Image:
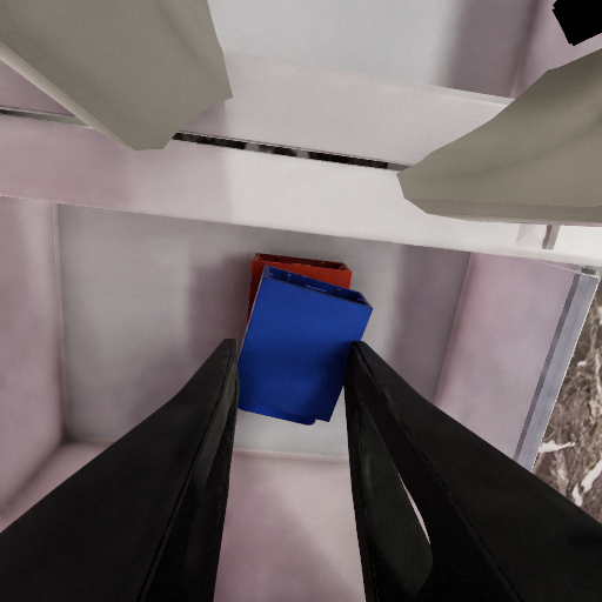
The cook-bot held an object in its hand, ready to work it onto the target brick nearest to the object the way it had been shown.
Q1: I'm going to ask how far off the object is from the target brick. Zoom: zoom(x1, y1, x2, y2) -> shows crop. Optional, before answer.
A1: zoom(120, 170, 400, 450)
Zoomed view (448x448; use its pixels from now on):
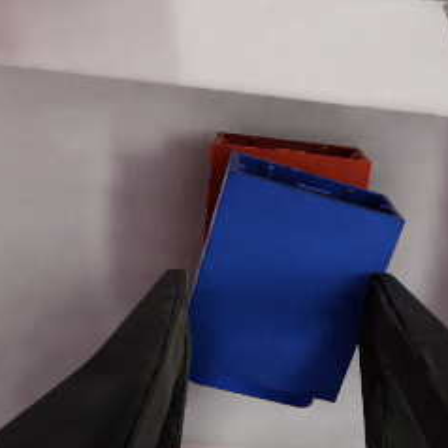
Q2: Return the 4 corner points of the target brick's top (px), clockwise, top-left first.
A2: (211, 142), (373, 161), (344, 337), (194, 323)
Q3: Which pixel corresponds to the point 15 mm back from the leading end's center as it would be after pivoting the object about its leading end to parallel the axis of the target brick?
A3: (284, 291)
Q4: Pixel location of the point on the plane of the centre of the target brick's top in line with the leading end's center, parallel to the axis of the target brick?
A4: (281, 257)
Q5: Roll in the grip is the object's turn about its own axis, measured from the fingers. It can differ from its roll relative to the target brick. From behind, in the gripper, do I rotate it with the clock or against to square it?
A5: against
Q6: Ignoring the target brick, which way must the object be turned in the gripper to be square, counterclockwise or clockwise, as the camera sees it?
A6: It must be turned counterclockwise in the gripper.
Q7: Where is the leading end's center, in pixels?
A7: (281, 260)
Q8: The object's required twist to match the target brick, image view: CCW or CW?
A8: CCW
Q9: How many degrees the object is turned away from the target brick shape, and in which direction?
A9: 10.2° clockwise
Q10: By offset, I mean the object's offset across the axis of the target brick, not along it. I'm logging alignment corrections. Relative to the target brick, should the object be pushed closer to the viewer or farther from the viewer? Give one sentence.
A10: It should be pushed closer to the viewer.
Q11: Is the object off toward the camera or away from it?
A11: away
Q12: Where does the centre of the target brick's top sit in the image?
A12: (281, 245)
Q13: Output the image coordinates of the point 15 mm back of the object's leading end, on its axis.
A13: (285, 293)
